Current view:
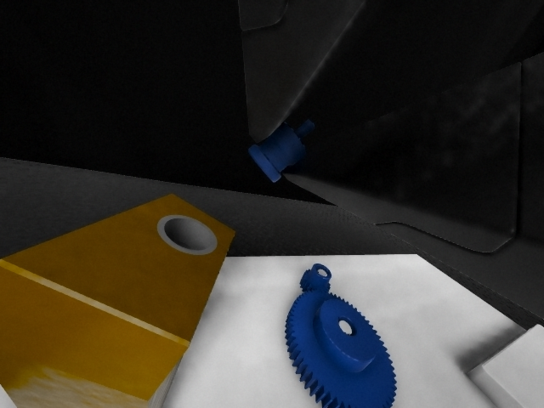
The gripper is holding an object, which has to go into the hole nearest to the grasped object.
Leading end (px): (261, 166)
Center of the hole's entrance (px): (190, 233)
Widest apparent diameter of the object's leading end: 43 px
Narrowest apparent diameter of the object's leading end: 2 px
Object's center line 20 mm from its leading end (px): (306, 128)
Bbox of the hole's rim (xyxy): [164, 218, 212, 250]
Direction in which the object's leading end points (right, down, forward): [-0.77, 0.62, 0.15]
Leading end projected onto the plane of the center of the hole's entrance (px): (203, 253)

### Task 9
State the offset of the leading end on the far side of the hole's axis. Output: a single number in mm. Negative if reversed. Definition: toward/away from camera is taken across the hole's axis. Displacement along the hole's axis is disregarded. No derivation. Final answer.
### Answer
-8

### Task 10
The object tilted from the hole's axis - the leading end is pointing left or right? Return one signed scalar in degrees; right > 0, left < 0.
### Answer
-15

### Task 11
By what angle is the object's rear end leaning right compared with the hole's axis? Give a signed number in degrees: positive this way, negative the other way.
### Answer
15
